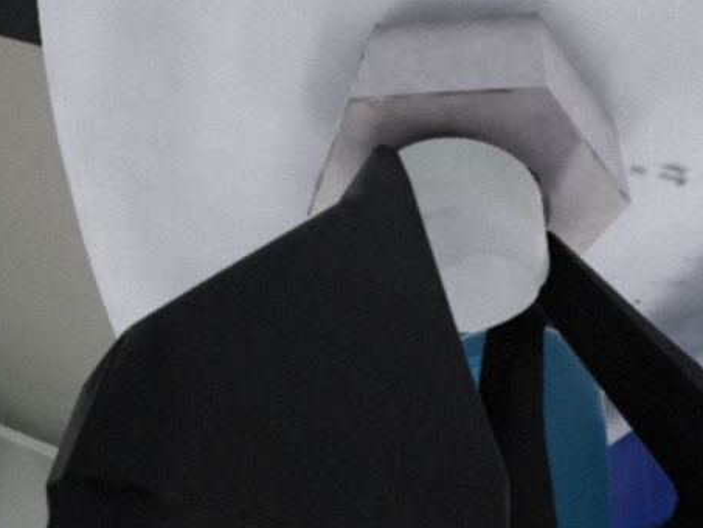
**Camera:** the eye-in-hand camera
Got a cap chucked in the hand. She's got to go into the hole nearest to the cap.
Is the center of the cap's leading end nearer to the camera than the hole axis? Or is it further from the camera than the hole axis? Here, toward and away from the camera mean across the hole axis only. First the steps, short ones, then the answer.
Leading end at (453, 209), hole at (464, 212)
Gap along the axis ≈ 4.8 mm
Pushed straight in, it lands at (455, 190)
Its miss has a component of 20.6 px nearer to the camera
Scale that way ≈ 3.65 px/mm
Offset = 20.6 / 3.65 = 5.6 mm
Answer: nearer
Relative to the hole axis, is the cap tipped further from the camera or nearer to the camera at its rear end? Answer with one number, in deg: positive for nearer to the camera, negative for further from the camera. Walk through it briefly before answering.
Leading end at (453, 209)
10 mm back along its center line: (450, 250)
If it were straight, that would be at (450, 253)
The difference has a component of 3.3 px nearer to the camera
At about 3.71 px/mm, that's 3.3 / 3.71 = 0.9 mm
Its rear end leans asin(0.9 / 10) = 5° that way, so its leading end points further from the camera
Answer: 5
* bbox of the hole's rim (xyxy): [377, 146, 551, 264]
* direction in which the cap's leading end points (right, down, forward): [0.01, -0.65, 0.76]
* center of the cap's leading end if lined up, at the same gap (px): (462, 231)
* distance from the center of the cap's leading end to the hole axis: 6.0 mm
